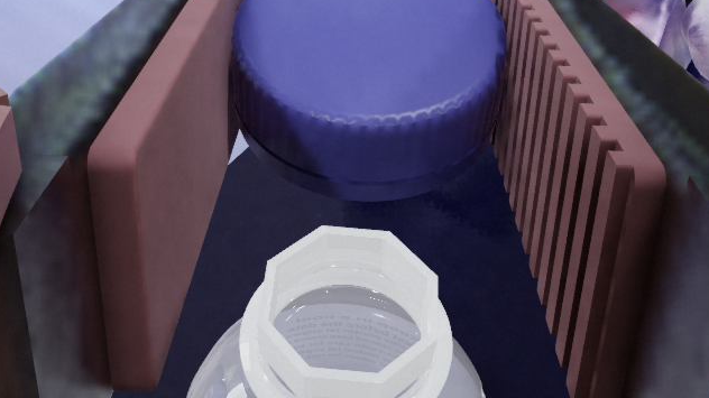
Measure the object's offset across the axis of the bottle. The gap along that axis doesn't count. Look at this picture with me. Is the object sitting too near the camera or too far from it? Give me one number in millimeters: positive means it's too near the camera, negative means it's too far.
-10.2 mm
